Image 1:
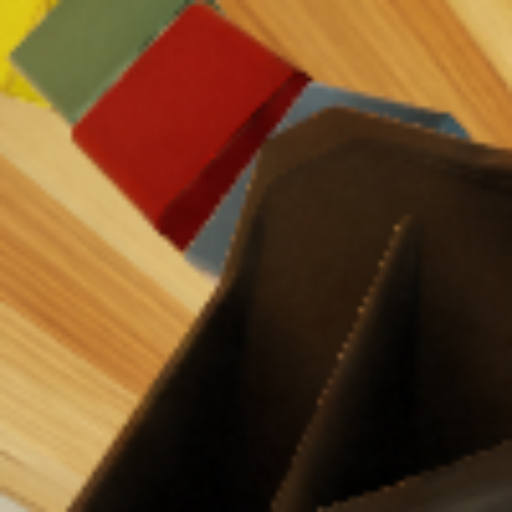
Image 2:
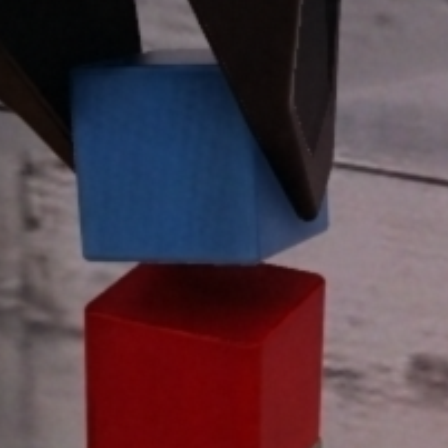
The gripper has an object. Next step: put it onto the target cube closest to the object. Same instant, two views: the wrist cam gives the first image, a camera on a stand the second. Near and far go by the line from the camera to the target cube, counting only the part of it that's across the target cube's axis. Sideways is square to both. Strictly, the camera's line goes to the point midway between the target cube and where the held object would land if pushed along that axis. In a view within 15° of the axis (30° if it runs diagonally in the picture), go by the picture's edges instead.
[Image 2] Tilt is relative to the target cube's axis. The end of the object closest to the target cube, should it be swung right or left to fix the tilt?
It should be swung left.

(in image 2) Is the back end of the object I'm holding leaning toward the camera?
No.

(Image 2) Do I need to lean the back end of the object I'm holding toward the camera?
Yes.

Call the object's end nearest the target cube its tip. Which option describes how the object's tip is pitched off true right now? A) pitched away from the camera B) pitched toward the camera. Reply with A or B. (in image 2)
B
